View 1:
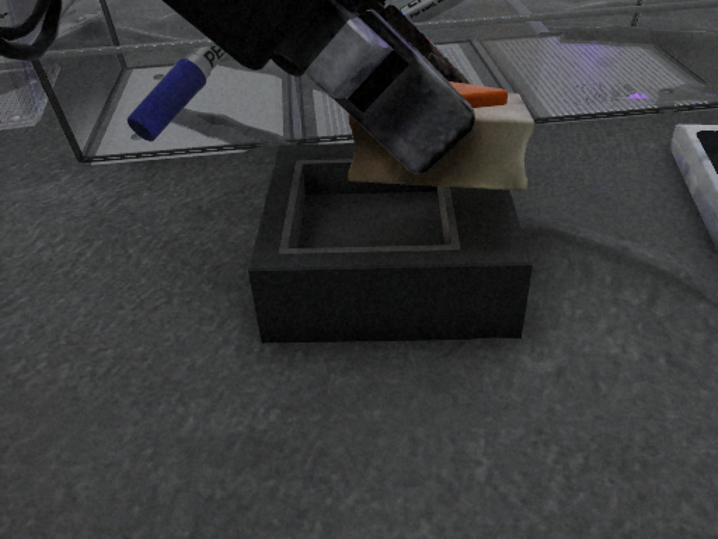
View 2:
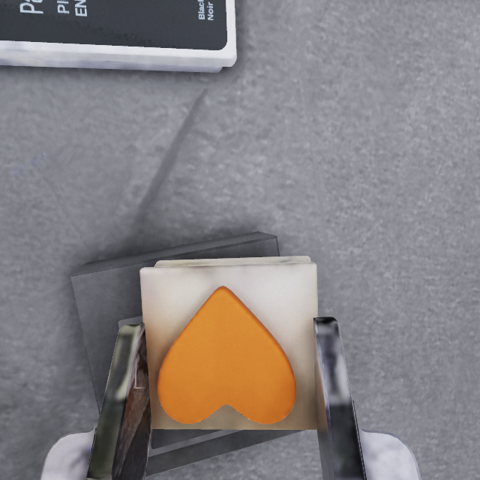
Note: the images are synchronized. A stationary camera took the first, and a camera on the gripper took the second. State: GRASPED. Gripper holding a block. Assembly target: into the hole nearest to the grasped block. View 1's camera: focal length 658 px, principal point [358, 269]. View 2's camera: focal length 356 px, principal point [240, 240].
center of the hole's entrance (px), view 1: [369, 200]
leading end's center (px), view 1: [438, 164]
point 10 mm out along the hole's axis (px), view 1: [368, 174]
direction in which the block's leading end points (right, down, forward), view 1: [-0.02, 0.92, 0.39]
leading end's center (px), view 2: [235, 328]
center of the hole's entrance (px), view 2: [207, 372]
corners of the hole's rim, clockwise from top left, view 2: [126, 325], [261, 296], [280, 413], [151, 449]
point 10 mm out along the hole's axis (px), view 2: [210, 384]
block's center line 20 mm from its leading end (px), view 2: [229, 351]
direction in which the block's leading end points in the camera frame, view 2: [0.08, -0.07, 0.99]
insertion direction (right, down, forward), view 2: [-0.20, -0.08, 0.98]
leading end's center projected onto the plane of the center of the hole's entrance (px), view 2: [226, 312]
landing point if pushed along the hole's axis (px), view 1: [436, 217]

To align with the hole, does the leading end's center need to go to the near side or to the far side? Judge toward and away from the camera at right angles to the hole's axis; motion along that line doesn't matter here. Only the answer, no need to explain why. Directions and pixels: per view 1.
far side

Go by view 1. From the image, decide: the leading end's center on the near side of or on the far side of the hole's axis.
near side

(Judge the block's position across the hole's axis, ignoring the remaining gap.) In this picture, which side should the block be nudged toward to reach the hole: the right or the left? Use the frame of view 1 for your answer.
It should be nudged toward the left.

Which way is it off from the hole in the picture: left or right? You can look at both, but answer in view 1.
Right

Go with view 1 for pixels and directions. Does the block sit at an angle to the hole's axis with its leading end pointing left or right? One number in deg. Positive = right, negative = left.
-2.5

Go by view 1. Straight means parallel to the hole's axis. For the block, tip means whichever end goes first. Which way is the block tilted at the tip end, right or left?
Left

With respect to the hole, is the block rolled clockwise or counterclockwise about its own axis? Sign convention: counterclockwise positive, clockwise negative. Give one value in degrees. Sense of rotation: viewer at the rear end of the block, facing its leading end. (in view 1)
-7.0

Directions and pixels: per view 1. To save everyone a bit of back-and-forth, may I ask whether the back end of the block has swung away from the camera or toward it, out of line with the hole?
Away

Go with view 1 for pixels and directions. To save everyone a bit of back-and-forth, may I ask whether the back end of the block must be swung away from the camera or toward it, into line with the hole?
Toward
